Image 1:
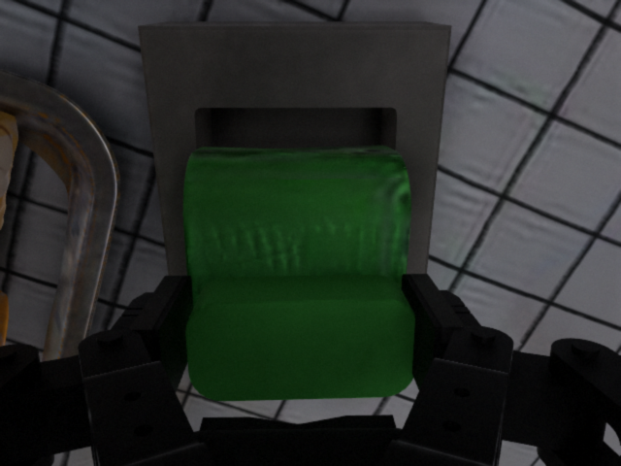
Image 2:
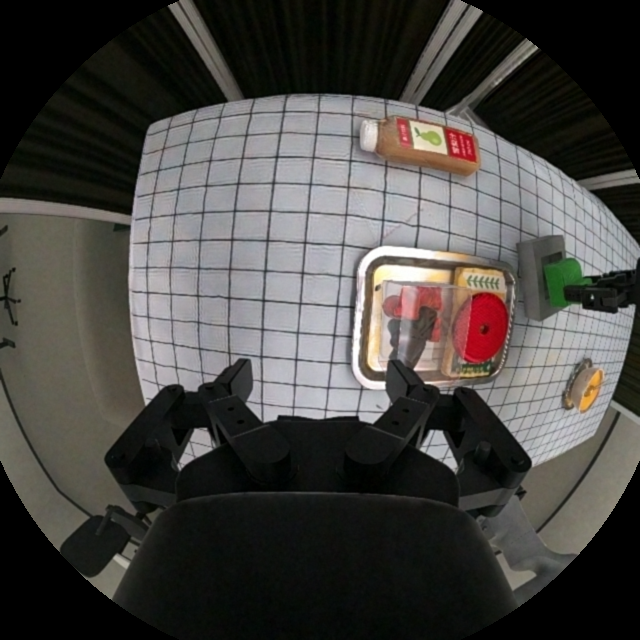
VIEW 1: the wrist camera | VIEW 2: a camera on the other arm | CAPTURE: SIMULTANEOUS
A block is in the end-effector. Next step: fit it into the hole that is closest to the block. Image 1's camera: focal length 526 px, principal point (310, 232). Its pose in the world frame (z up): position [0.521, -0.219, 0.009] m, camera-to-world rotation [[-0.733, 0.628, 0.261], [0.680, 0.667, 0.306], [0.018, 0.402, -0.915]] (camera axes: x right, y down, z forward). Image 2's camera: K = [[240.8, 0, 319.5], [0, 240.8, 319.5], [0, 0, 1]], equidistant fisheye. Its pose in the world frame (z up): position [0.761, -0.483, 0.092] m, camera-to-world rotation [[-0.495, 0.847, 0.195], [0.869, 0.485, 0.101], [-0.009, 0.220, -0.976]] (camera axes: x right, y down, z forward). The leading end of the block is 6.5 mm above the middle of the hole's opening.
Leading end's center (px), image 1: (294, 237)
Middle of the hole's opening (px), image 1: (296, 202)
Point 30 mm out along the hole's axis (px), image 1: (296, 237)
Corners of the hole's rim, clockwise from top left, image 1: (192, 107), (398, 107), (386, 284), (208, 285)
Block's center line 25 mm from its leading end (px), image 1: (294, 259)
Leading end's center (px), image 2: (557, 281)
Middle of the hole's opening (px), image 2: (554, 274)
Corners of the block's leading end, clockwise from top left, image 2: (543, 265), (562, 258), (569, 296), (550, 306)
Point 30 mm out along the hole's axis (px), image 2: (568, 276)
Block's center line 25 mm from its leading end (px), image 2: (568, 281)
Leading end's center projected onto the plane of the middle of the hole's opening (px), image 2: (554, 281)
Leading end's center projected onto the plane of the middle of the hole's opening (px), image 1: (294, 229)

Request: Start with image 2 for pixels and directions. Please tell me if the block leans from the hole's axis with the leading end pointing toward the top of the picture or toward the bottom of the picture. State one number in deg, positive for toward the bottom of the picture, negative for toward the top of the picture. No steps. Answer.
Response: 8.3

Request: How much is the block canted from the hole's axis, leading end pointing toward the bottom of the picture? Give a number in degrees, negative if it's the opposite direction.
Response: 8.3

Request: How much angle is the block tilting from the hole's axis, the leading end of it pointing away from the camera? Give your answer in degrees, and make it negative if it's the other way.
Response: 1.4

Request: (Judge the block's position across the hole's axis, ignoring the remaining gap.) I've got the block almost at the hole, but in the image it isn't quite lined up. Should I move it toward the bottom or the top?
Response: top

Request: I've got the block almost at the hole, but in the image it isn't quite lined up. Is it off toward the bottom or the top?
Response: bottom

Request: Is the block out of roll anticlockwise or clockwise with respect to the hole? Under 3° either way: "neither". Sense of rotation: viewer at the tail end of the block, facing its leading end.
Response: neither

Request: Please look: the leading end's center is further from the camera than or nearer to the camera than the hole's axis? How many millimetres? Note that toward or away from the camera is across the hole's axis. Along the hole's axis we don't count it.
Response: 2.1 mm further

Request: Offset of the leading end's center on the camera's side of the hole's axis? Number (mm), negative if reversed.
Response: -2.1

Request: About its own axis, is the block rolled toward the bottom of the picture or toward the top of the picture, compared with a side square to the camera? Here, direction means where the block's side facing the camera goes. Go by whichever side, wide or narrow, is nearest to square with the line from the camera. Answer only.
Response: Down

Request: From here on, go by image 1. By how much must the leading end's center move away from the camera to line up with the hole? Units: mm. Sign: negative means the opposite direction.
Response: -10.4

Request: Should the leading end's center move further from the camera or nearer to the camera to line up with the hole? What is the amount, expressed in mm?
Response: 10.4 mm nearer

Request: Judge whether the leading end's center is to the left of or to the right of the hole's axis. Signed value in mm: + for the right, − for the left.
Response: -0.5
